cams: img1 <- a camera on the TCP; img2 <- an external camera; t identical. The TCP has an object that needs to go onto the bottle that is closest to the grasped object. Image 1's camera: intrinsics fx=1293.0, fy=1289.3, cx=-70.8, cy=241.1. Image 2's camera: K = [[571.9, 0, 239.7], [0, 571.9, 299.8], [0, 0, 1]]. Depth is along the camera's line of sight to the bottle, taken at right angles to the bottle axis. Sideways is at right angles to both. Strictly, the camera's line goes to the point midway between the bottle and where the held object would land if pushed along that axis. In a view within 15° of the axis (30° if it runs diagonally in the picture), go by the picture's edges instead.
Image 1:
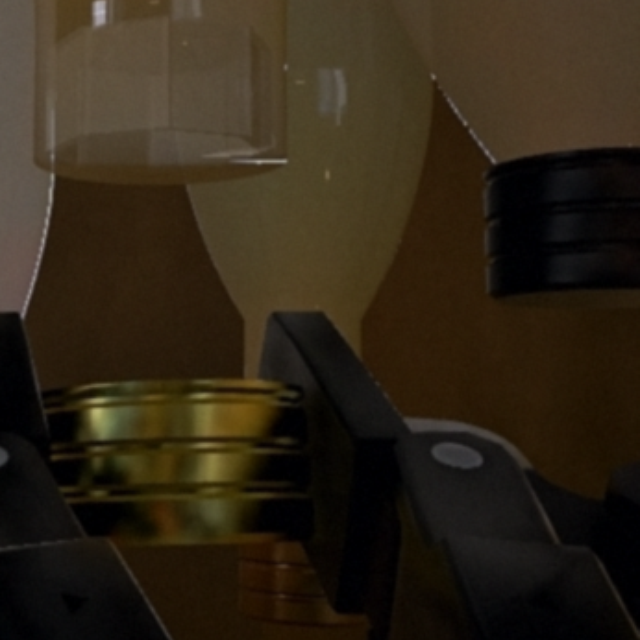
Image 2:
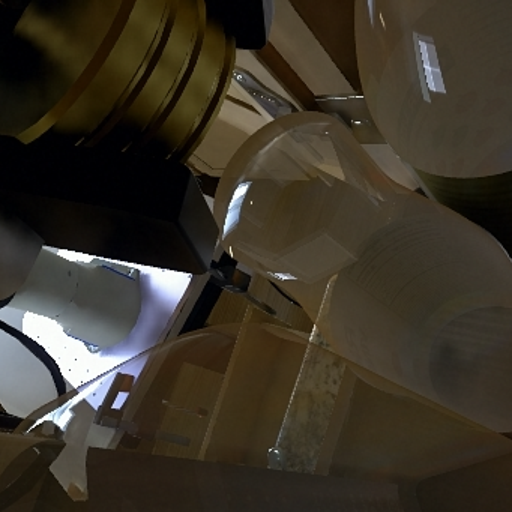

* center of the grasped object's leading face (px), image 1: [158, 394]
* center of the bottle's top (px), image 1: [158, 161]
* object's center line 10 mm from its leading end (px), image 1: [163, 477]
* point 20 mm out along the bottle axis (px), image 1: [157, 315]
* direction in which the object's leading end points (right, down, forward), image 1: [-0.02, -0.98, 0.22]
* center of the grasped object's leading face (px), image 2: [151, 108]
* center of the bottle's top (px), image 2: [279, 187]
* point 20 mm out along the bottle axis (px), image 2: [215, 133]
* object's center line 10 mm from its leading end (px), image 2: [99, 67]
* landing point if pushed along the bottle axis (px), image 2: [258, 192]
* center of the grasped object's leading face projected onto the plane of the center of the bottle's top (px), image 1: [159, 153]

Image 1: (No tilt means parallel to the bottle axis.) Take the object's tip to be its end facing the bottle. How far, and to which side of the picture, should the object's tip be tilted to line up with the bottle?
3.5° to the right

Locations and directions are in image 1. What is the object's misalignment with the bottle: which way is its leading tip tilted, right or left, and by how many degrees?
Left, 3.5 degrees

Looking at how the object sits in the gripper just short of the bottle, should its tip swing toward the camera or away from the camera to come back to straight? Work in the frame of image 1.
Its tip should swing 3.9° toward the camera.

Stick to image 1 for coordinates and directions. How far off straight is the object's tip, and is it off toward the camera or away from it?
3.9°, away from the camera

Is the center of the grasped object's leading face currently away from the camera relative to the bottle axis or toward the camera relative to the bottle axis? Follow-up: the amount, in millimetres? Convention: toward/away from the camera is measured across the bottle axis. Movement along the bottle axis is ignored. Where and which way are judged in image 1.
4.9 mm toward

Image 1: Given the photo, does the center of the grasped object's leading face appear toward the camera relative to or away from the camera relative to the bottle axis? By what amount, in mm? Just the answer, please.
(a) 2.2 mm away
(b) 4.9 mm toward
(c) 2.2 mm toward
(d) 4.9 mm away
b

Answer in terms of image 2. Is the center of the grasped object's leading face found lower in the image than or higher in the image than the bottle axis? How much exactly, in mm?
3.3 mm lower

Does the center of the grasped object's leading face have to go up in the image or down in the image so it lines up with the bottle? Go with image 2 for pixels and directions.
up
